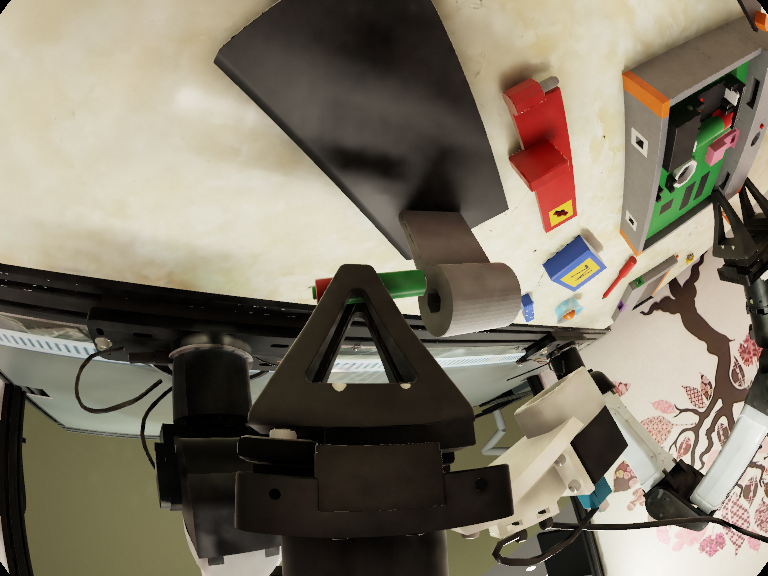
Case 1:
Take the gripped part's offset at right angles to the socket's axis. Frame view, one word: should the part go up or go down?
down

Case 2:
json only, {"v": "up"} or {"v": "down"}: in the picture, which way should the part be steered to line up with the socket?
{"v": "down"}

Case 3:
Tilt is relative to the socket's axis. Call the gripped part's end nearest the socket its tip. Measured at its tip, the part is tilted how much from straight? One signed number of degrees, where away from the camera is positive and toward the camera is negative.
-6°

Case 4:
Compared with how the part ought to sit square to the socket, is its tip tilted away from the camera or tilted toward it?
Toward it
